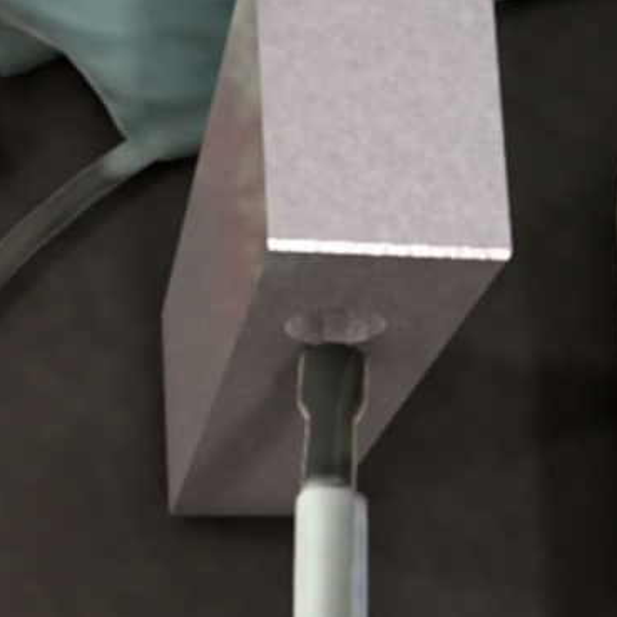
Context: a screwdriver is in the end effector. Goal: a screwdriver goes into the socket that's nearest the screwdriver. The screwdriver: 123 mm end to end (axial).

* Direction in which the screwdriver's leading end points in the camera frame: [0.00, -0.93, 0.36]
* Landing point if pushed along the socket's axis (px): [333, 345]
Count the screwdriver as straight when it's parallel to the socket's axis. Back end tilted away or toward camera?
toward
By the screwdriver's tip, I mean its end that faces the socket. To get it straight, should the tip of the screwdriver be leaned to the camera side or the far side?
Lean it 12° to the camera side.
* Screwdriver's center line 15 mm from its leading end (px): [332, 507]
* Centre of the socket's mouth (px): [335, 326]
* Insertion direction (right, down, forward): [-0.06, -0.99, 0.16]
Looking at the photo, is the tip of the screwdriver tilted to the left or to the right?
To the right.
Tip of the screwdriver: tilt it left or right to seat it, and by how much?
Left by 3°
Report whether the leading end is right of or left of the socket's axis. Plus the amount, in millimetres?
0 mm
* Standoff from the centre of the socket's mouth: 1 mm
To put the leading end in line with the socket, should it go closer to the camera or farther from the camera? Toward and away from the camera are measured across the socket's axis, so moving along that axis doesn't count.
Closer
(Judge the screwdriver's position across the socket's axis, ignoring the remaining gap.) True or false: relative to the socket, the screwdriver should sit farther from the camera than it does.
False
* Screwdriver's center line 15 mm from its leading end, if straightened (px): [343, 519]
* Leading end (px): [334, 355]
